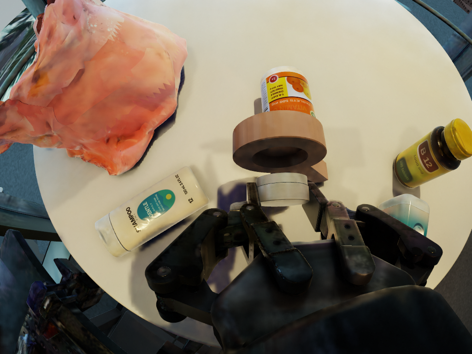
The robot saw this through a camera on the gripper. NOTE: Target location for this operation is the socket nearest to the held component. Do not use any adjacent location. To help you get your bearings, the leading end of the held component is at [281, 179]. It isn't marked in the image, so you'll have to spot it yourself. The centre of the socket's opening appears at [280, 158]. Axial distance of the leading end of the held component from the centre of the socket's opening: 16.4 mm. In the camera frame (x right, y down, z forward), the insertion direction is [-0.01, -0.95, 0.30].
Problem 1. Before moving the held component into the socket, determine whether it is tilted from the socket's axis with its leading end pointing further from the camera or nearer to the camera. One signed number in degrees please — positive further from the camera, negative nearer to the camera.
-3
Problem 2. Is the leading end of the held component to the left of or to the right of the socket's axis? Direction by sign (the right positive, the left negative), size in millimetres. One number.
-0.1
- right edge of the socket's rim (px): [308, 156]
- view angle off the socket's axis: 68°
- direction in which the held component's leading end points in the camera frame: [-0.01, -0.97, 0.24]
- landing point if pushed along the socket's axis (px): [279, 158]
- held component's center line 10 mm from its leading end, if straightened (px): [282, 192]
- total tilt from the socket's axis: 3°
